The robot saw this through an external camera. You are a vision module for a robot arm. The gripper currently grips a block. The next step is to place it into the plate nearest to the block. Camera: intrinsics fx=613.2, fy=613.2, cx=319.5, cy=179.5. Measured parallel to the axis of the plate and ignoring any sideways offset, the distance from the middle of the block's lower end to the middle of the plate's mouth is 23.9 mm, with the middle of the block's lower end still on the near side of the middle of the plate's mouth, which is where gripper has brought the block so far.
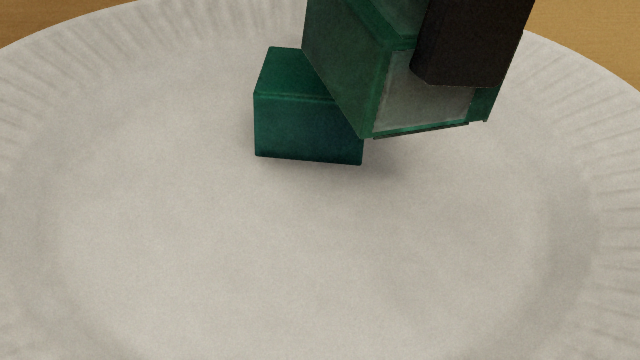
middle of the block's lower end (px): (390, 86)
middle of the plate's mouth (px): (303, 164)
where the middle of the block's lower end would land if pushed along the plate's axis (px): (380, 157)
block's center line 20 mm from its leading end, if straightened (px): (399, 15)
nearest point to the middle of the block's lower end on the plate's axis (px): (305, 91)
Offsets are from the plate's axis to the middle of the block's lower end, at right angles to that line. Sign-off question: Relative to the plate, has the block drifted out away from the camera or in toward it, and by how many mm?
Out away from the camera, 6.4 mm
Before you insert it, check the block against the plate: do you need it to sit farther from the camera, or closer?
Closer
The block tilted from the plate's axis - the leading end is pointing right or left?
left
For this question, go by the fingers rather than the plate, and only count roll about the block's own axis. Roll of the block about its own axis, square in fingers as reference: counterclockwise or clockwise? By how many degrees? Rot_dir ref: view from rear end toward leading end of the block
clockwise, 1.1°
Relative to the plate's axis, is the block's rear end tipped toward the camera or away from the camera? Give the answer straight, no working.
toward
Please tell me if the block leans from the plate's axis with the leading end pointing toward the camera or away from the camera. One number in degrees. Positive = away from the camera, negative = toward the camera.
4.4
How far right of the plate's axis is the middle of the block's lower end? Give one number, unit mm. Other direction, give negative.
22.2
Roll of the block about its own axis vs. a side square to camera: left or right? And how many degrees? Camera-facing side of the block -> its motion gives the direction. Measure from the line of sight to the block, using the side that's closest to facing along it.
right, 34.9°
